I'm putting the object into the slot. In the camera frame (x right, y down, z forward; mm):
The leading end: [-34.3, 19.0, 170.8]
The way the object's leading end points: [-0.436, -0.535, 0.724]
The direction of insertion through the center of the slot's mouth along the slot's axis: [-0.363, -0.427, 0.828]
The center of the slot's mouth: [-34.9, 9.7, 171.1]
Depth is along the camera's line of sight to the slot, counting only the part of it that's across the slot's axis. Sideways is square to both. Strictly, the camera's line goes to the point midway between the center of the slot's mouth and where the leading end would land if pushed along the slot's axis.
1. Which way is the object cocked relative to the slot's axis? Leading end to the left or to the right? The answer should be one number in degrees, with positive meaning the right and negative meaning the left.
-3
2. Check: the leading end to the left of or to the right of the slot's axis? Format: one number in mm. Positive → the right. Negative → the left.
-2.9
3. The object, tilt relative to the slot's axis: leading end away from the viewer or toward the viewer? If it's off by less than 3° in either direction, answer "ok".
toward
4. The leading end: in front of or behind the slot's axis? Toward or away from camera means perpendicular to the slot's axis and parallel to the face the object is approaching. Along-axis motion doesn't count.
behind
